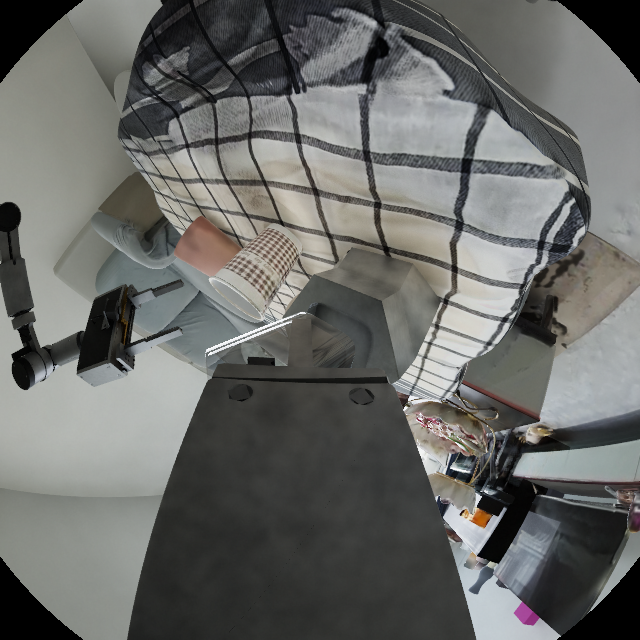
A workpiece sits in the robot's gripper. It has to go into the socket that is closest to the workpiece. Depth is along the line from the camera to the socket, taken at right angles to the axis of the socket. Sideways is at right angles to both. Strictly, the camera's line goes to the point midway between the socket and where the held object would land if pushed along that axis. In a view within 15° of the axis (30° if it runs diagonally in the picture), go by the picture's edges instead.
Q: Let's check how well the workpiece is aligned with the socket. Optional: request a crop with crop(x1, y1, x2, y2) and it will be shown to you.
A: crop(280, 300, 430, 450)
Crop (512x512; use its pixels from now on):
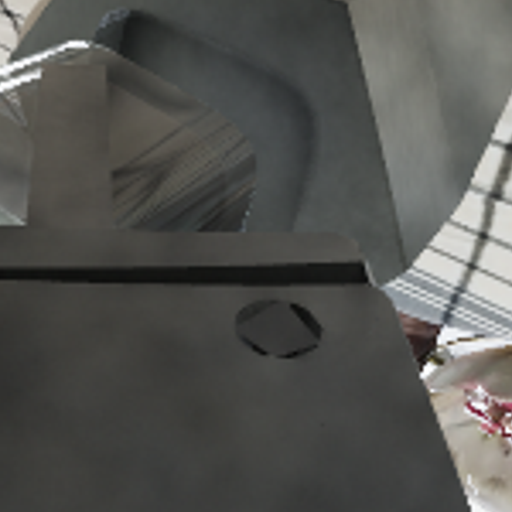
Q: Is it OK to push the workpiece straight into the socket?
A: Not yet. Turn the workpiece 3° anticlockwise, as seen from its back end. Then guide it straight in.
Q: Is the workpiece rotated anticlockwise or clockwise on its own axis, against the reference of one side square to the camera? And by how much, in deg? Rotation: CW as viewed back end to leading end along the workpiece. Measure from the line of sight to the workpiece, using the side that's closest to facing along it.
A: 35° anticlockwise
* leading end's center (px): [142, 179]
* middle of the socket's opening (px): [184, 156]
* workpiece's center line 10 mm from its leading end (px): [115, 197]
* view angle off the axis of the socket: 43°
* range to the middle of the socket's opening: 22.7 cm
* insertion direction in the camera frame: [0.61, -0.30, 0.74]
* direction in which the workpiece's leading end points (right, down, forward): [0.62, -0.31, 0.72]
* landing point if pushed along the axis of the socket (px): [182, 154]
